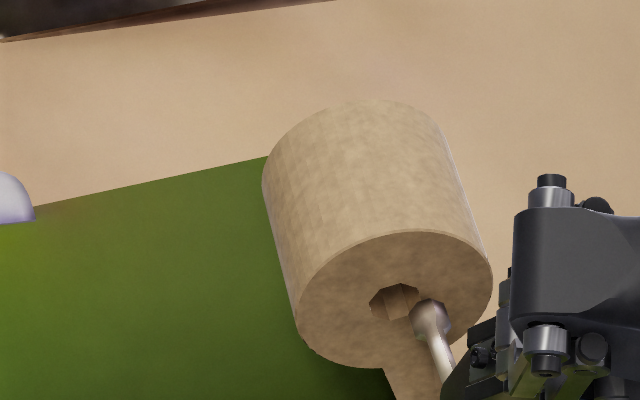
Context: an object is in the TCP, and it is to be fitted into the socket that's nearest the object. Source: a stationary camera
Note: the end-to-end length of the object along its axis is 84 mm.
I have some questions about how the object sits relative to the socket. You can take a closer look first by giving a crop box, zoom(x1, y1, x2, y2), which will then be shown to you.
zoom(320, 200, 520, 400)
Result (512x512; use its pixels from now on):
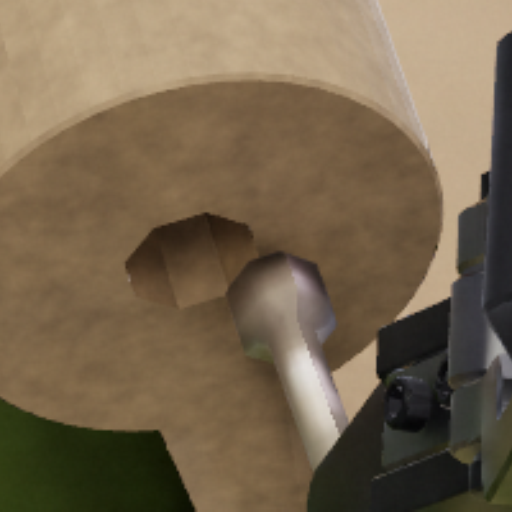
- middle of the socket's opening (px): (192, 261)
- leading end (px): (271, 282)
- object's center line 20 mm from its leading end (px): (318, 412)
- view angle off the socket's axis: 49°
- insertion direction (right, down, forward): [-0.19, -0.70, 0.69]
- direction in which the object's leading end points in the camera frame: [-0.21, -0.64, 0.74]
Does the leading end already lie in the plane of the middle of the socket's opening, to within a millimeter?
yes
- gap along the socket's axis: 0.0008 m
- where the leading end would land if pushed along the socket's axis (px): (269, 276)
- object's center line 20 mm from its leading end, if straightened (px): (314, 421)
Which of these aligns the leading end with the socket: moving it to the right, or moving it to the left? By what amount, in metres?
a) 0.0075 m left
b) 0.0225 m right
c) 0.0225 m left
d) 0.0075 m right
a
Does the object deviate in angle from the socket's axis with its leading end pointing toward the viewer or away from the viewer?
away
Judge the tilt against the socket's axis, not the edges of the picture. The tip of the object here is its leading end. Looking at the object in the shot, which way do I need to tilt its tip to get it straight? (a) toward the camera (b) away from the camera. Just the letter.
a
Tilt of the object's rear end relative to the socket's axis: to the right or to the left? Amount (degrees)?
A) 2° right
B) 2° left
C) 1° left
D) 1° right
A
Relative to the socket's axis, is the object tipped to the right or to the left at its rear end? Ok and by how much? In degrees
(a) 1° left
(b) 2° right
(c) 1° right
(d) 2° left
b
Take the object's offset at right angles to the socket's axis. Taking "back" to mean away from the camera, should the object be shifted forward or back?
forward
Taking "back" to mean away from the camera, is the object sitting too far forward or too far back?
too far back
